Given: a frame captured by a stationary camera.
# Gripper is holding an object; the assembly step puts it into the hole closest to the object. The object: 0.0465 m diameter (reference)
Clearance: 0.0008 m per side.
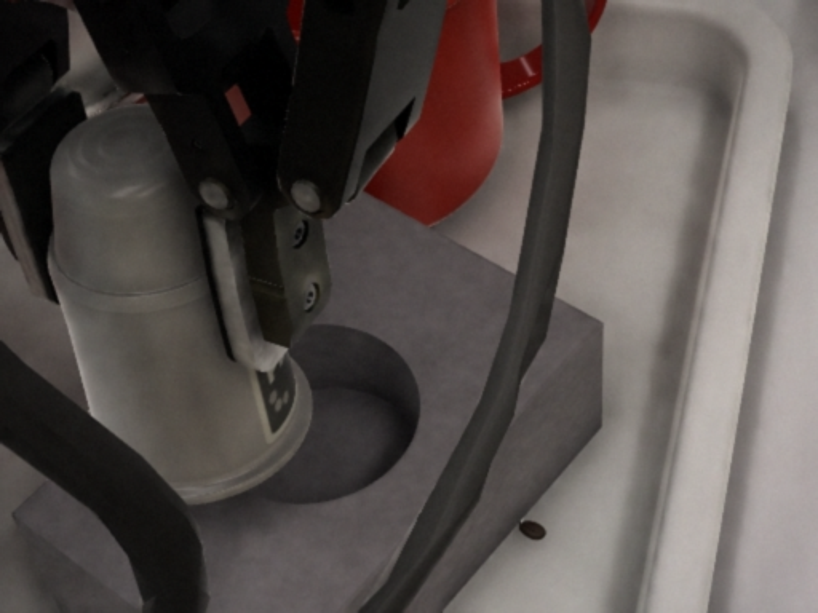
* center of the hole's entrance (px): [310, 410]
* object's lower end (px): [200, 421]
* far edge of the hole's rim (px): [287, 328]
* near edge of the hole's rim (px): [336, 499]
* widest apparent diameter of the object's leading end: 229 px
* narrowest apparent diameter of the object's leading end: 159 px
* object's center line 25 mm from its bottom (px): [177, 332]
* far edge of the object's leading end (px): [183, 347]
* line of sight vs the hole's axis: 36.5°
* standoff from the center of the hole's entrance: 19.9 mm
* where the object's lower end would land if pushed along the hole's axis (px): [217, 475]
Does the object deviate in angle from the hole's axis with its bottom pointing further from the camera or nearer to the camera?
nearer
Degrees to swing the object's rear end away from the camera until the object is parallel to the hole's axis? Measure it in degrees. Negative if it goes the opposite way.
-8.4
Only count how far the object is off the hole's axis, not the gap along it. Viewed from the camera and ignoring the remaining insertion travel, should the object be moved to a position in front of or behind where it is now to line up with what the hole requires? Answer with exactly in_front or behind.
behind
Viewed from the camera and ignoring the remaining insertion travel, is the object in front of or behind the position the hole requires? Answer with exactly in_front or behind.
in_front
